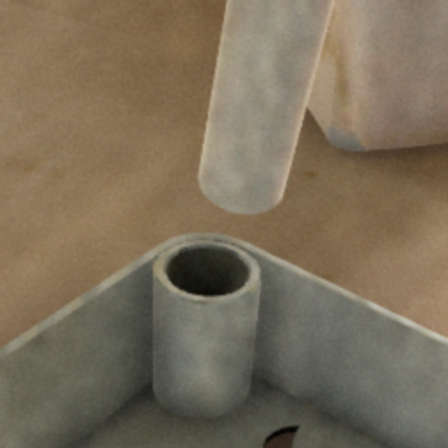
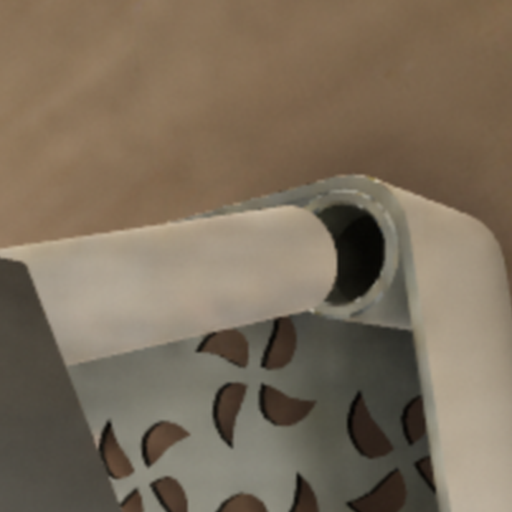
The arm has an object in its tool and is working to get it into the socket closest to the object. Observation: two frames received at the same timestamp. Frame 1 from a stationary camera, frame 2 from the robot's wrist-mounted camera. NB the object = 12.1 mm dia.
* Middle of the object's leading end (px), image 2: (294, 258)
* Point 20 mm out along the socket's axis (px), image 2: (247, 234)
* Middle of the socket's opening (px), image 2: (338, 253)
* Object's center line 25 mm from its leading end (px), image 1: (271, 43)
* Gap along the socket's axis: 15 mm
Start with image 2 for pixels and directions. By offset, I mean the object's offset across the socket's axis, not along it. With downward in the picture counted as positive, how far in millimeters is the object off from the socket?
+2 mm
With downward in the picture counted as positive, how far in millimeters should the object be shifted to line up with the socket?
-2 mm
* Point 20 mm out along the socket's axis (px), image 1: (213, 156)
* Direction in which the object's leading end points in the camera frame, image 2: [0.72, -0.09, 0.69]
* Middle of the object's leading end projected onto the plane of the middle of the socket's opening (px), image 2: (361, 272)
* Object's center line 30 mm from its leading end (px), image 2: (116, 292)
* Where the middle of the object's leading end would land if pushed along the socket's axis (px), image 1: (235, 269)
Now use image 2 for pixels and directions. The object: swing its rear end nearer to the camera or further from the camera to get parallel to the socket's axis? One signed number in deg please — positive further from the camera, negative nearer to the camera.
-2
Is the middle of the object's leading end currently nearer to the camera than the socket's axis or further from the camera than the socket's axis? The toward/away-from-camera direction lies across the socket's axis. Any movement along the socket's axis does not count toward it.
Nearer
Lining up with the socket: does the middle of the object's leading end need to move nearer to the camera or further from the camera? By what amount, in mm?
Further, 4 mm
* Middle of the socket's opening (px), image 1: (207, 269)
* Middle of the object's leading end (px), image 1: (241, 184)
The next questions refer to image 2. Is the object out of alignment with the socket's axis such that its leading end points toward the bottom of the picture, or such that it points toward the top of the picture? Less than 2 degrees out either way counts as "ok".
Up
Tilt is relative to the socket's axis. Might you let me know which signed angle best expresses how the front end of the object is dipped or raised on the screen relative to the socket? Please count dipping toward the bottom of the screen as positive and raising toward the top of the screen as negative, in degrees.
-13°
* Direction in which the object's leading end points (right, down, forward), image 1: [-0.31, 0.60, 0.74]
